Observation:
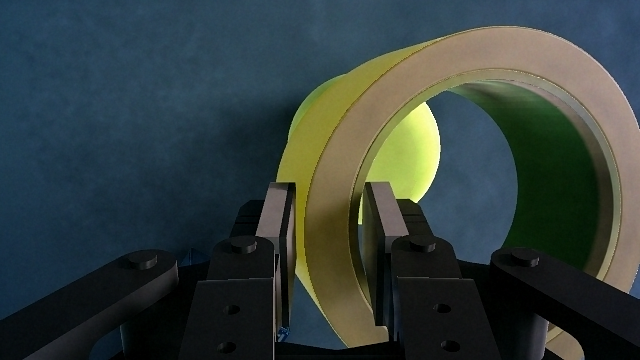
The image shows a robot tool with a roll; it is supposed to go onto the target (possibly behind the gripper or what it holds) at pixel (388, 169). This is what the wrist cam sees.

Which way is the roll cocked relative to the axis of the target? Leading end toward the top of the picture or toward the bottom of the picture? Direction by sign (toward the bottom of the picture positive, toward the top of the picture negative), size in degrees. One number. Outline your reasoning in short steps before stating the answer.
Leading end at (421, 194)
30 mm back along its center line: (460, 208)
If it were straight, that would be at (459, 226)
The difference has a component of 17.6 px toward the top of the picture
At about 3.07 px/mm, that's 17.6 / 3.07 = 5.7 mm
Its rear end leans asin(5.7 / 30) = 11° that way, so its leading end points toward the bottom of the picture
=> +11

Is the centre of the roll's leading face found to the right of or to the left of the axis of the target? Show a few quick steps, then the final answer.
Leading end at (421, 194), target at (388, 169)
Gap along the axis ≈ 18.7 mm
Pushed straight on, it lands at (402, 178)
Its miss has a component of 14.3 px to the right
Scale that way ≈ 2.49 px/mm
Offset = 14.3 / 2.49 = 5.7 mm
=> right

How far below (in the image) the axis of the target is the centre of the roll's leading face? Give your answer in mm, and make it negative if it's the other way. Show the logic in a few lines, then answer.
Leading end at (421, 194), target at (388, 169)
Gap along the axis ≈ 18.7 mm
Pushed straight on, it lands at (402, 178)
Its miss has a component of 9.8 px toward the bottom of the picture
Scale that way ≈ 2.51 px/mm
Offset = 9.8 / 2.51 = 3.9 mm
=> +3.9
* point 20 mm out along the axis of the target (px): (407, 186)
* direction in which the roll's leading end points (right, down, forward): [-0.22, -0.11, 0.97]
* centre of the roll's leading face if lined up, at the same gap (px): (406, 185)
